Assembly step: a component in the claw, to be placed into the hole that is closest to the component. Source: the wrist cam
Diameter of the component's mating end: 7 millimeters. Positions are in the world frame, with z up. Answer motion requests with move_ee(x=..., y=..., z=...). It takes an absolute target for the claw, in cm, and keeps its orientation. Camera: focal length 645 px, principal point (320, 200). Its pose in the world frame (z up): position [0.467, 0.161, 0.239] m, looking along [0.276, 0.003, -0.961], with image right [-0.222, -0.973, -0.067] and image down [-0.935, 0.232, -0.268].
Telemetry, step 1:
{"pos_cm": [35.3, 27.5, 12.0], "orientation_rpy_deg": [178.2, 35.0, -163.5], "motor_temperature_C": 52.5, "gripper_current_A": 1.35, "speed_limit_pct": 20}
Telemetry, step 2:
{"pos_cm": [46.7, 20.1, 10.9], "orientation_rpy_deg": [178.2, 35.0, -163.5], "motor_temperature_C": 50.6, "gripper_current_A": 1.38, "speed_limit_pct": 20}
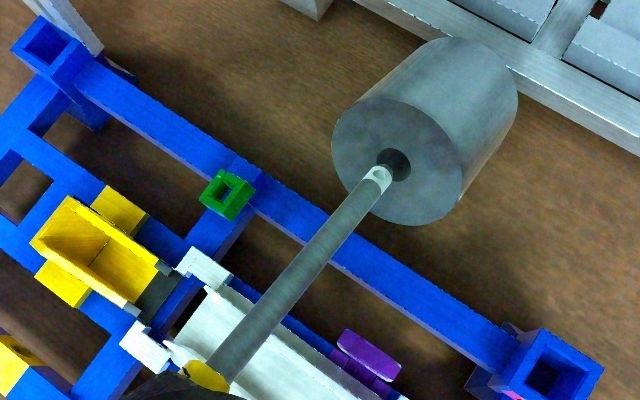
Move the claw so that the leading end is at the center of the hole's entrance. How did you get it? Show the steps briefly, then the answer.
Now at [46.7, 20.1, 10.9]
Move by [0.2, -0.3, -0.2]
x: 46.7 + 0.2 = 46.9
y: 20.1 - 0.3 = 19.8
z: 10.9 - 0.2 = 10.7
Final answer: move_ee(x=46.9, y=19.8, z=10.7)
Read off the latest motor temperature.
50.6 C
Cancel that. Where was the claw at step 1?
[35.3, 27.5, 12.0]
